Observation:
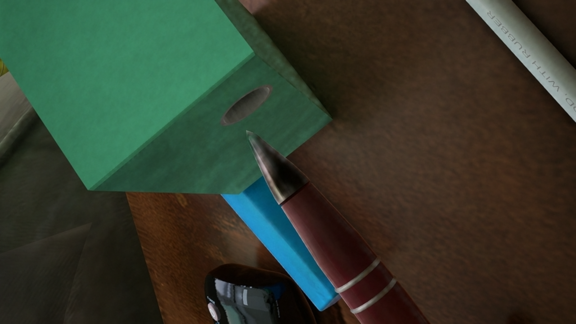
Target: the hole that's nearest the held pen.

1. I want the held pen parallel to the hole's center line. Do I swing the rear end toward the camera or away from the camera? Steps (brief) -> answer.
If it were straight, the held pen would be seen about 74° from end-on
It's seen about 81° from end-on
Its rear end leans 81 - 74 = 7° away from the camera, so its leading end points toward the camera
=> Toward

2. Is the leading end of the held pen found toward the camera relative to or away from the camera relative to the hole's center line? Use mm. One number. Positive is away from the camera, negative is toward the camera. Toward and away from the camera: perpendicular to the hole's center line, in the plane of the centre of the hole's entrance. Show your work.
Leading end at (246,130), hole at (246,105)
Gap along the axis ≈ 5.7 mm
Pushed straight in, it lands at (230,109)
Its miss has a component of 6.8 px toward the camera
Scale that way ≈ 1.45 px/mm
Offset = 6.8 / 1.45 = 4.7 mm
=> -4.7

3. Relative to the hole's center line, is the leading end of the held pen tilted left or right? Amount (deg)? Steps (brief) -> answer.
Leading end at (246,130)
30 mm back along its center line: (335,245)
If it were straight, that would be at (333,247)
The difference has a component of 2.8 px right
At about 4.98 px/mm, that's 2.8 / 4.98 = 0.6 mm
Its rear end leans asin(0.6 / 30) = 1° that way, so its leading end points left
=> Left, 1°

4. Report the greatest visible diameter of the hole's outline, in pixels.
56 px

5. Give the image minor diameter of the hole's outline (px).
17 px

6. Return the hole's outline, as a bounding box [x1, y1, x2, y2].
[223, 87, 269, 123]

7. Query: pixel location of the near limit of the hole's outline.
(241,98)

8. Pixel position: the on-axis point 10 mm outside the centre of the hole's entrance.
(273,141)

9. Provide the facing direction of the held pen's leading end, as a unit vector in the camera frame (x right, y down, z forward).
[-0.61, -0.79, 0.07]

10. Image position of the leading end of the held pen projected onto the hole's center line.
(261,125)
